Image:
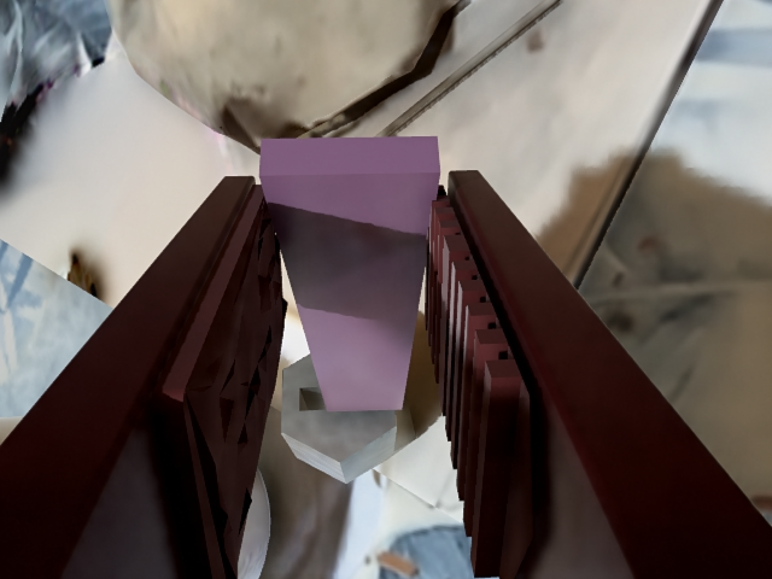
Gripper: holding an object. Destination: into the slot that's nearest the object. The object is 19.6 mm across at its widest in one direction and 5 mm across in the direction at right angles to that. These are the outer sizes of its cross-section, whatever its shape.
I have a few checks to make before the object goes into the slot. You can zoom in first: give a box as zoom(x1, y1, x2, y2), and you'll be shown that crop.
zoom(230, 270, 470, 510)
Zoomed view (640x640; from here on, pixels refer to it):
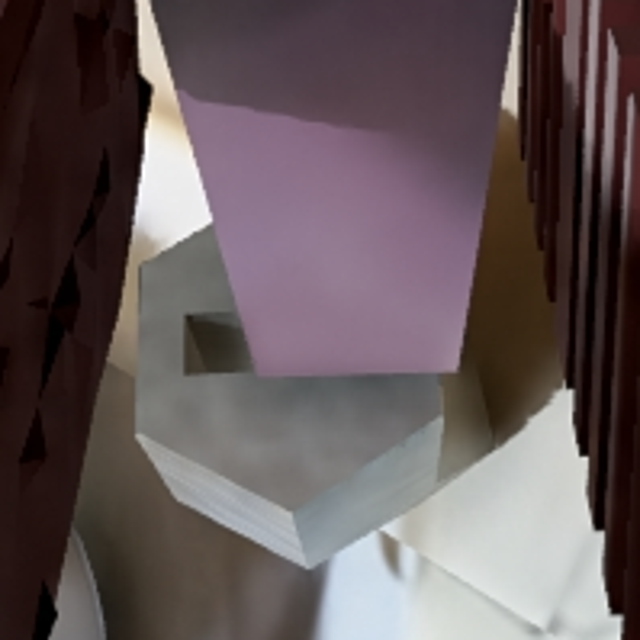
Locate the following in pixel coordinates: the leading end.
(357, 349)
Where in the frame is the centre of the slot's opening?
(287, 338)
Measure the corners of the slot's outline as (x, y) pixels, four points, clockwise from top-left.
(183, 314), (389, 302), (393, 363), (183, 375)
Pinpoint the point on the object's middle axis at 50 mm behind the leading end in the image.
(346, 162)
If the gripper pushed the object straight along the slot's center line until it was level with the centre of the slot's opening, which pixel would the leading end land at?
(357, 357)
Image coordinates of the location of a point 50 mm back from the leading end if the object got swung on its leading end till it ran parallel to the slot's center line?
(344, 157)
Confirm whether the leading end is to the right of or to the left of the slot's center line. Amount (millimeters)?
right, 6.7 mm
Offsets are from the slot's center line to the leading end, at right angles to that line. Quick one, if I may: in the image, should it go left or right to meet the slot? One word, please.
left
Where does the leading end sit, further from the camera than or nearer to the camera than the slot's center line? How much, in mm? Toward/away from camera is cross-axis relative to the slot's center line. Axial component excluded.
nearer, 3.0 mm
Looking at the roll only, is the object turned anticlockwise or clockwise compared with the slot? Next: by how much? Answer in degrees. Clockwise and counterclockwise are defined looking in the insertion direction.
clockwise, 1°
